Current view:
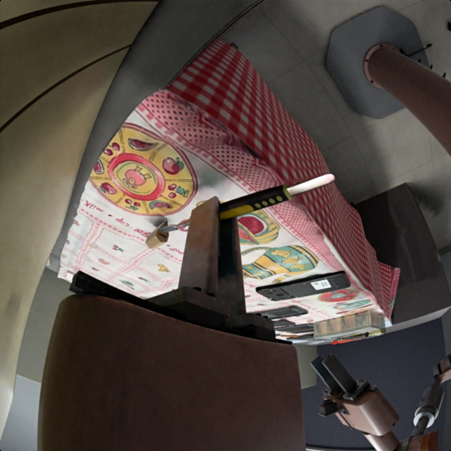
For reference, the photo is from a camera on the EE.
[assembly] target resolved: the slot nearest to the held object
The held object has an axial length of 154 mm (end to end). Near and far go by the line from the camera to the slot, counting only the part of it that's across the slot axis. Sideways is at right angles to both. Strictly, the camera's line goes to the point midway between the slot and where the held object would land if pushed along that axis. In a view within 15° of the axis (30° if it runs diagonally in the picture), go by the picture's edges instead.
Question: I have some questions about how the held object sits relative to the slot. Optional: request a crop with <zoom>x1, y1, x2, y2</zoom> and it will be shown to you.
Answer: <zoom>110, 160, 210, 260</zoom>
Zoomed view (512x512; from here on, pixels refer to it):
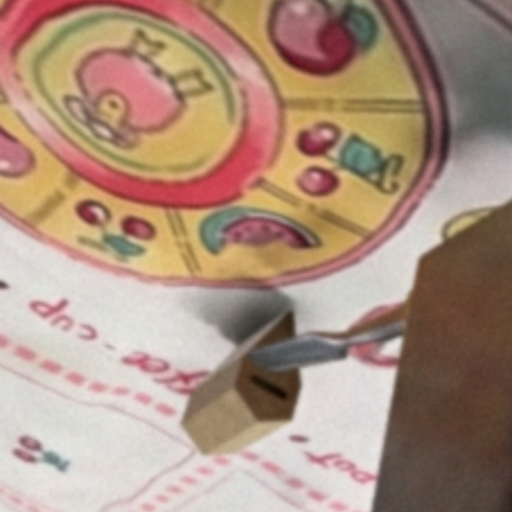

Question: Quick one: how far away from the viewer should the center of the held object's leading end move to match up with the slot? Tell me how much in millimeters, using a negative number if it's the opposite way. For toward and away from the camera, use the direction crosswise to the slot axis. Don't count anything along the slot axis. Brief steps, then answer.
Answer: Leading end at (256, 364), slot at (268, 387)
Gap along the axis ≈ 5.0 mm
Pushed straight in, it lands at (243, 373)
Its miss has a component of 13.8 px toward the viewer
Scale that way ≈ 4.29 px/mm
Offset = 13.8 / 4.29 = 3.2 mm
So: 3.2

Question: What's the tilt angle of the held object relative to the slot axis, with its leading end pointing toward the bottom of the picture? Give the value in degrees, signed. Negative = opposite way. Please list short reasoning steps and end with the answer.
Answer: Leading end at (256, 364)
30 mm back along its center line: (356, 331)
If it were straight, that would be at (348, 302)
The difference has a component of 28.6 px toward the bottom of the picture
At about 6.16 px/mm, that's 28.6 / 6.16 = 4.6 mm
Its tail end leans asin(4.6 / 30) = 9° that way, so its leading end points toward the top of the picture
So: -9

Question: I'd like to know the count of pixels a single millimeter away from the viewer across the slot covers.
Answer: 4.3

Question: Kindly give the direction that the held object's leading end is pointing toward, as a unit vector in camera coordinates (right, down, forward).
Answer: [-0.76, 0.20, 0.62]

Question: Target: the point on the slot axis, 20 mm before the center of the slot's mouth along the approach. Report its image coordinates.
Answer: (326, 350)

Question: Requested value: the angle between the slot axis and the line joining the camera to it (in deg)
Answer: 37°
